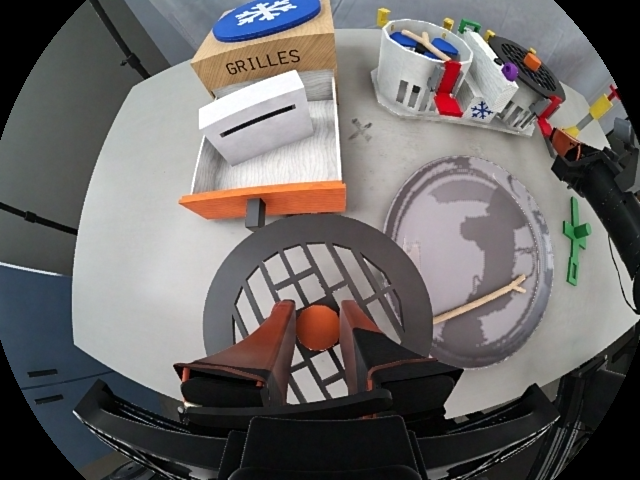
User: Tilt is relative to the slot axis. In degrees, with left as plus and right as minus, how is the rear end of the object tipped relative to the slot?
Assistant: -8°

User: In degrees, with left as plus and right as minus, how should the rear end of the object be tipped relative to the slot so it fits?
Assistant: +8°

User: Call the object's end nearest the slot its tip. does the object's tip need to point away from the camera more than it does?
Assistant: no

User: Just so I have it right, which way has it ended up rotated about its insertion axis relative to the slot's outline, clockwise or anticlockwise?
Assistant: Clockwise

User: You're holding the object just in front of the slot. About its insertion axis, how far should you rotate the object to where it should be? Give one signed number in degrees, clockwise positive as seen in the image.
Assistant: -9°

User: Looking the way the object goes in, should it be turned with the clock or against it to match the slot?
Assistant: Against it

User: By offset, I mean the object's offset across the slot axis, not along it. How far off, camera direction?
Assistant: 29.9 mm too close to the camera.

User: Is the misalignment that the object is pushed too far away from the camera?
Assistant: No

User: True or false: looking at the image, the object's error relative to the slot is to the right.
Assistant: False

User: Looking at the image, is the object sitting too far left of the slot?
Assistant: Yes
